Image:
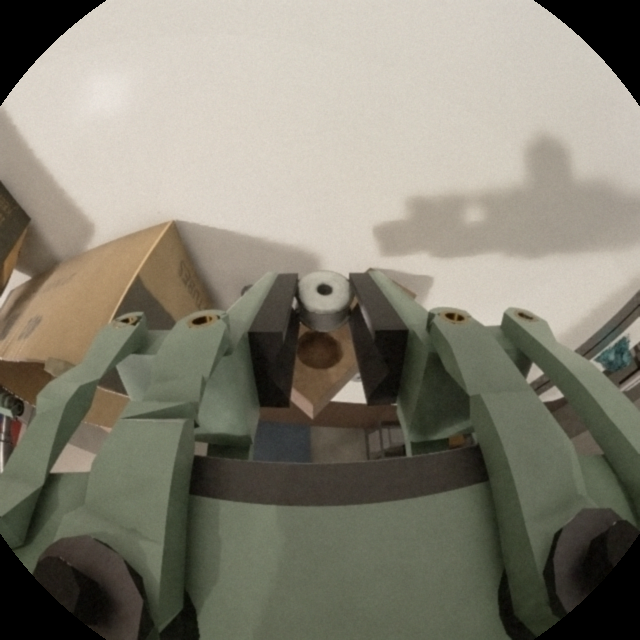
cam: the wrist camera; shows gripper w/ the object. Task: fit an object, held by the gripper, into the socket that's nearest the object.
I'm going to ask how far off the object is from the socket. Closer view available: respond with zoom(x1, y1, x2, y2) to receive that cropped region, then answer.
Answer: zoom(210, 240, 380, 410)
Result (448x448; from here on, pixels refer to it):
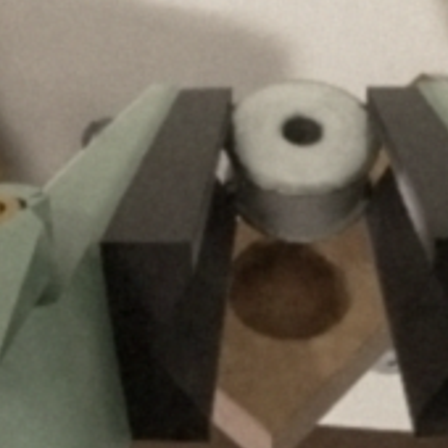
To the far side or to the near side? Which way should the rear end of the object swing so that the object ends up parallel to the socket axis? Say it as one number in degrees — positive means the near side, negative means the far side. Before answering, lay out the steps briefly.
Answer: If it were straight, the object would be seen about 41° from end-on
It's seen about 40° from end-on
Its rear end leans 41 - 40 = 1° to the near side, so its leading end points to the far side
So: -1
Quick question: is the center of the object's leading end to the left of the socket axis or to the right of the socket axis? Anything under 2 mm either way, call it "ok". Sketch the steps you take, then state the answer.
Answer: Leading end at (298, 184), socket at (289, 284)
Gap along the axis ≈ 31.6 mm
Pushed straight in, it lands at (291, 297)
Its miss has a component of 2.0 px right
Scale that way ≈ 5.38 px/mm
Offset = 2.0 / 5.38 = 0.4 mm
So: ok
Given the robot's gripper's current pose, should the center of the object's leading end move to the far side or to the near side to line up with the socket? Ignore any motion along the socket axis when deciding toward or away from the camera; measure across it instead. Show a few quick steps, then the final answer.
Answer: Leading end at (298, 184), socket at (289, 284)
Gap along the axis ≈ 31.6 mm
Pushed straight in, it lands at (291, 297)
Its miss has a component of 12.9 px to the near side
Scale that way ≈ 4.52 px/mm
Offset = 12.9 / 4.52 = 2.9 mm
So: Far side
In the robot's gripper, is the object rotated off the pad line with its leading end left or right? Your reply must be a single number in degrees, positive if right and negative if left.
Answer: -2
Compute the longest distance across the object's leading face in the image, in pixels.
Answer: 147 px
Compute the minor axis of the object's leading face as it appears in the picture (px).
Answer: 113 px
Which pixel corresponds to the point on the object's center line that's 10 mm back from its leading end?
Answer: (301, 138)
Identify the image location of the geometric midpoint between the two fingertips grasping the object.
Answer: (300, 159)
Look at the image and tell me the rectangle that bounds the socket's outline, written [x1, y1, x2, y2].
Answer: [225, 233, 353, 340]
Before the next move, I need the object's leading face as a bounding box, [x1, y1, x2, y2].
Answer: [224, 131, 371, 245]
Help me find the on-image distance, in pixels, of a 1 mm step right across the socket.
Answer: 5.3
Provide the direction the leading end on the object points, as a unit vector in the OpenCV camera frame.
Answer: [-0.03, 0.61, 0.79]
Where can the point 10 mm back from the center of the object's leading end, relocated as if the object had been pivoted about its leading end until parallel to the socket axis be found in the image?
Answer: (301, 137)
